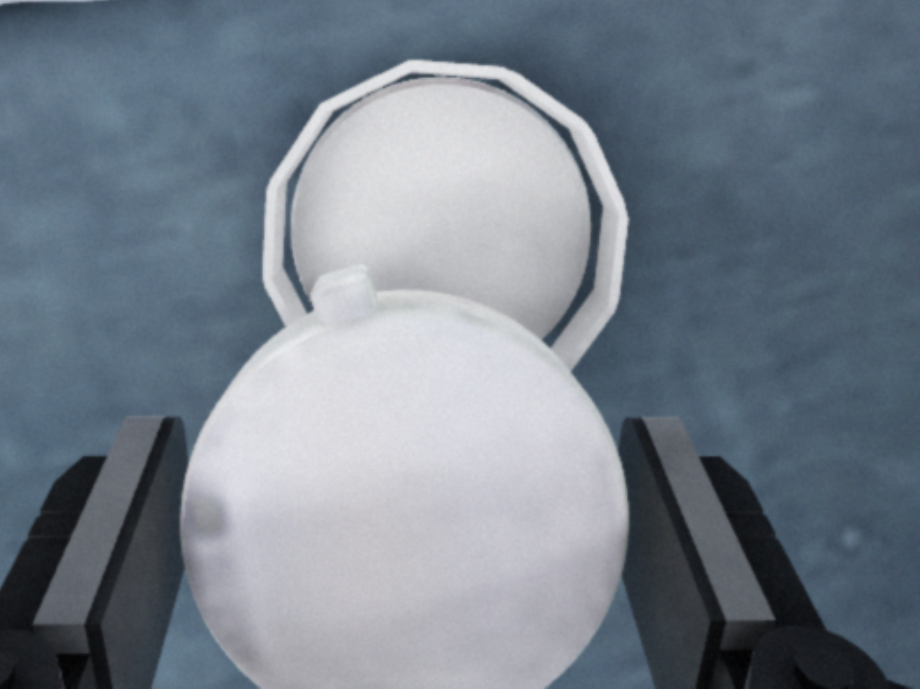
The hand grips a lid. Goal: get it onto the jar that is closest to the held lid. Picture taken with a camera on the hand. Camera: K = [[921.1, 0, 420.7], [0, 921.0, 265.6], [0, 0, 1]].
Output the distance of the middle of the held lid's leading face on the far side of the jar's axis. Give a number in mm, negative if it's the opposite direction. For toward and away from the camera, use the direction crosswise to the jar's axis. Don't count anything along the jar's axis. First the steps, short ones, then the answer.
Leading end at (404, 488), jar at (444, 247)
Gap along the axis ≈ 12.7 mm
Pushed straight on, it lands at (405, 452)
Its miss has a component of 202.3 px away from the camera
Scale that way ≈ 6.86 px/mm
Offset = 202.3 / 6.86 = 29.5 mm
Answer: 29.5
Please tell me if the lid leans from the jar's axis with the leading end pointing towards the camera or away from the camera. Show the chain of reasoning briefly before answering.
If it were straight, the lid would be seen about 24° from end-on
It's seen about 21° from end-on
Its rear end leans 24 - 21 = 3° towards the camera, so its leading end points away from the camera
Answer: away
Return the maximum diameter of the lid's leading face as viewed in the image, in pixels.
404
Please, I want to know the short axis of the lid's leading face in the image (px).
385
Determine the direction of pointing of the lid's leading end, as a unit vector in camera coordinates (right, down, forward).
[-0.03, -0.13, 0.99]
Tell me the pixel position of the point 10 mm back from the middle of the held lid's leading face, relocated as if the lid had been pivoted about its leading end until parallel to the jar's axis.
(404, 523)
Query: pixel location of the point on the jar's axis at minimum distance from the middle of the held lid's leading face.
(447, 263)
